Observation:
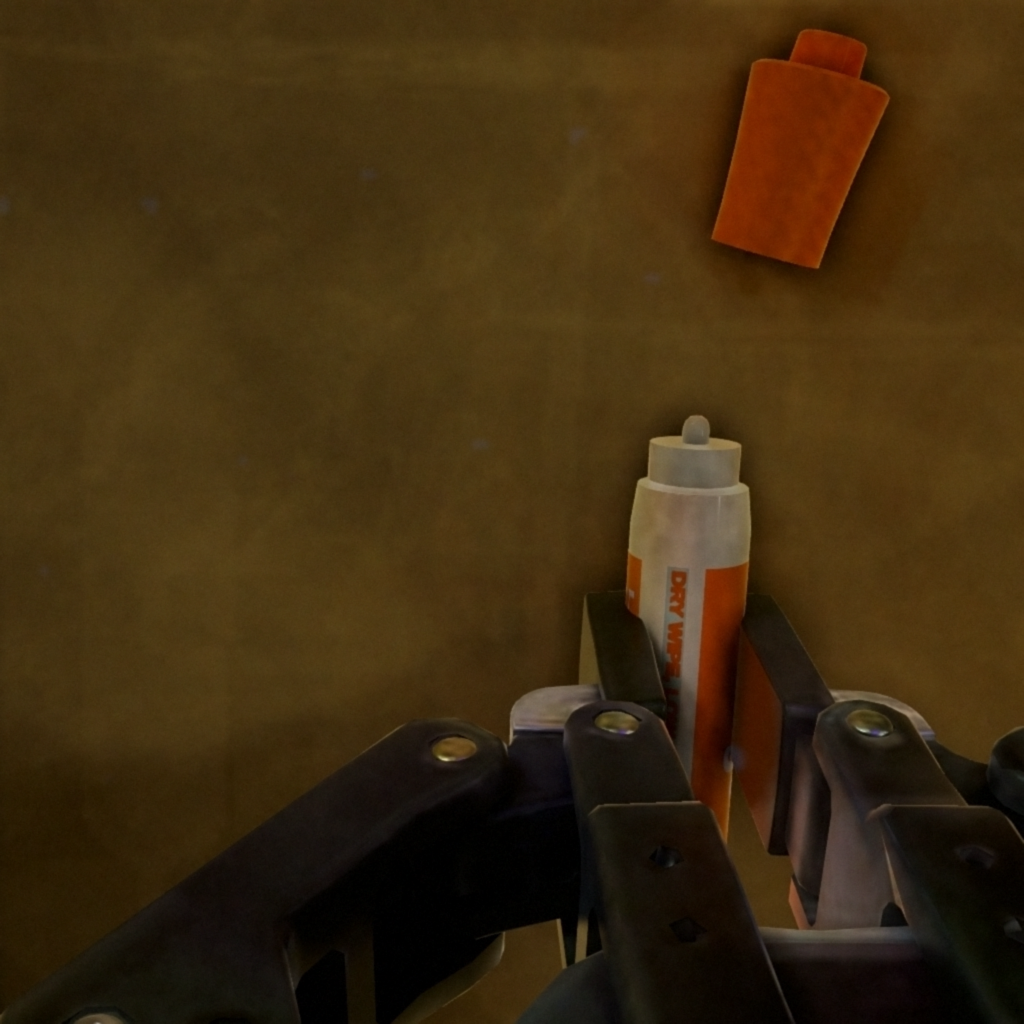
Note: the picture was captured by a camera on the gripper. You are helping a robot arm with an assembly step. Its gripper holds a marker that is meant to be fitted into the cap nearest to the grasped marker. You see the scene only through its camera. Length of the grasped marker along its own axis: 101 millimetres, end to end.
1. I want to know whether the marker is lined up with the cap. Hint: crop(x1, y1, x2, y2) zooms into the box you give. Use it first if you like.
crop(330, 170, 880, 720)
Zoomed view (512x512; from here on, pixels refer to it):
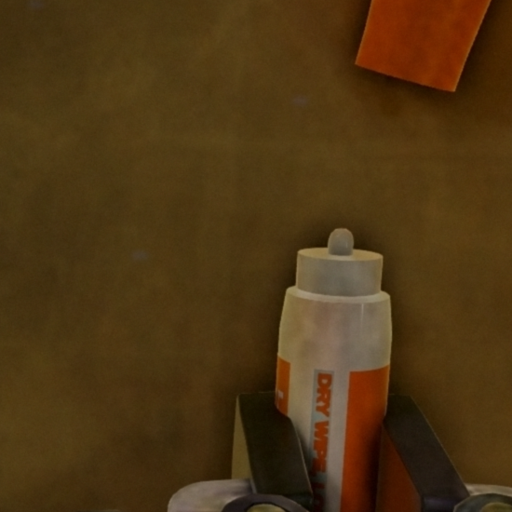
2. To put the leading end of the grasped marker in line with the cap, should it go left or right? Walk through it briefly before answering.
Leading end at (341, 228), cap at (404, 77)
Gap along the axis ≈ 23.1 mm
Pushed straight in, it lands at (390, 76)
Its miss has a component of 13.5 px left
Scale that way ≈ 6.87 px/mm
Offset = 13.5 / 6.87 = 2.0 mm
Answer: right
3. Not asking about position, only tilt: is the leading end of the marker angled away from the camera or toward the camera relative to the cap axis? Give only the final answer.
away
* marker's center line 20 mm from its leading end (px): (333, 356)
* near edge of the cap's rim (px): (404, 79)
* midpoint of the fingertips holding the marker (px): (317, 446)
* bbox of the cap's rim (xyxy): [360, 65, 449, 90]
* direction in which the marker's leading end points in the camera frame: [0.03, -0.98, -0.22]
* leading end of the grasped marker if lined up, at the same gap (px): (357, 222)
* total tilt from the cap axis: 14 deg
